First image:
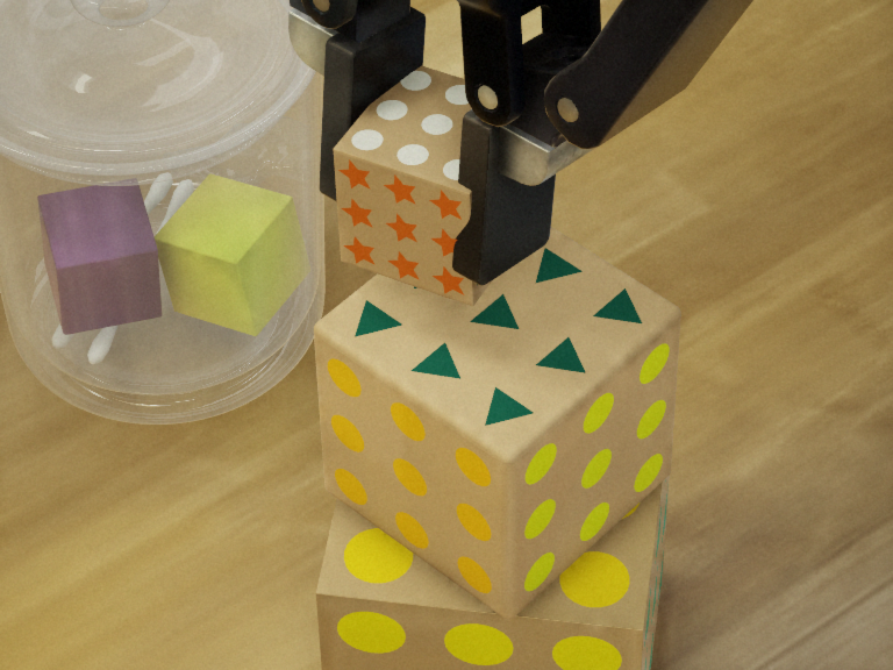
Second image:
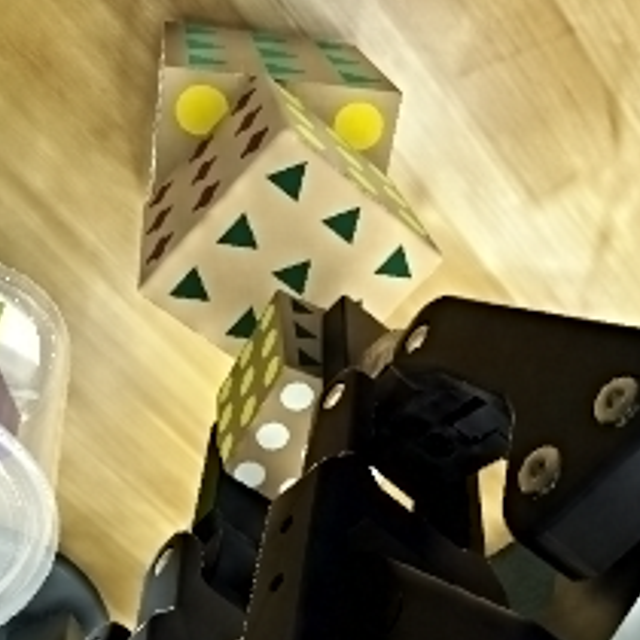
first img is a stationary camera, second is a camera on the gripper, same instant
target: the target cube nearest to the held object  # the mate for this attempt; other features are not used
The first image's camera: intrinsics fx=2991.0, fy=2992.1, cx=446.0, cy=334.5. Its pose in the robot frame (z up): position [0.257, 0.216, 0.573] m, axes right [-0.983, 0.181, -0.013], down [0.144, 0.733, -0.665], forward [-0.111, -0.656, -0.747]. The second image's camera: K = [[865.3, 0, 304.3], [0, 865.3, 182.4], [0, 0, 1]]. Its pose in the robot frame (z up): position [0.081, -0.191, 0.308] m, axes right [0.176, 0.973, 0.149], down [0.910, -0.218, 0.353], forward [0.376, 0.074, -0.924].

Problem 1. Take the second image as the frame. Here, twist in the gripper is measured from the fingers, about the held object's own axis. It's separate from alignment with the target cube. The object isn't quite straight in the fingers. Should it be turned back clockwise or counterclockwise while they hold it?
It should be turned back clockwise, 14.0 degrees.

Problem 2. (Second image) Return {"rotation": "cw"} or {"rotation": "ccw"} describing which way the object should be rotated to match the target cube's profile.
{"rotation": "cw"}

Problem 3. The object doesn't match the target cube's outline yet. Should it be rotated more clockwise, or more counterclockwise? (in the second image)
It should be rotated more clockwise.

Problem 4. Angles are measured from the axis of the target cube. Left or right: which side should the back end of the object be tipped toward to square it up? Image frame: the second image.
Right

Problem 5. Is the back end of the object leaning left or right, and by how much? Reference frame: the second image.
Left, 4.0°

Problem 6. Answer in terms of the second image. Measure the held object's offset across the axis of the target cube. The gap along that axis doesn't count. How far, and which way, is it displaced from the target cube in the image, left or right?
3 mm left

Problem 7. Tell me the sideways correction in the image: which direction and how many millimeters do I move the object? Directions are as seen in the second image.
Right, 3 mm

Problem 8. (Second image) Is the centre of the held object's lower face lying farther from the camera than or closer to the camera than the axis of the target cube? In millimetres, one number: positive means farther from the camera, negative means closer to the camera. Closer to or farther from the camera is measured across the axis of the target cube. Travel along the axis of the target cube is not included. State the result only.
11

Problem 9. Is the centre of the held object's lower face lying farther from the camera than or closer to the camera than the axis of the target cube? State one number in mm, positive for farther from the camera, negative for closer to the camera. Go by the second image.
11
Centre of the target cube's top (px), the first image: (497, 314)
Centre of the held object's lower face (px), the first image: (440, 239)
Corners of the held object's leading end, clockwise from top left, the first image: (410, 173), (541, 216), (473, 308), (339, 262)
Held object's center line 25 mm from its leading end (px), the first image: (437, 142)
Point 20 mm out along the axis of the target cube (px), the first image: (497, 246)
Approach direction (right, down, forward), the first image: [0.01, 0.67, 0.75]
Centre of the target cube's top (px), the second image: (294, 276)
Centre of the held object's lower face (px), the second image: (305, 366)
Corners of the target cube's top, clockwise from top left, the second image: (286, 125), (447, 259), (301, 408), (135, 293)
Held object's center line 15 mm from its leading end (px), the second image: (311, 407)
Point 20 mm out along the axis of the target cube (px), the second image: (307, 317)
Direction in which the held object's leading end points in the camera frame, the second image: [-0.08, -0.37, 0.93]
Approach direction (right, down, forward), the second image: [-0.15, -0.35, 0.92]
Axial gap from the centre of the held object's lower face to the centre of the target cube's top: 22 mm
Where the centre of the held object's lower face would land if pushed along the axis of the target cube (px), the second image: (292, 317)
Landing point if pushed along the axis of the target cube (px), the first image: (442, 313)

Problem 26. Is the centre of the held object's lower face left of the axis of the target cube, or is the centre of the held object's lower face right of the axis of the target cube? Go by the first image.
Left

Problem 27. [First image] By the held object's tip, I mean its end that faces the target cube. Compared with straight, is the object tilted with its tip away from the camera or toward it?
It's tilted with its tip toward the camera.
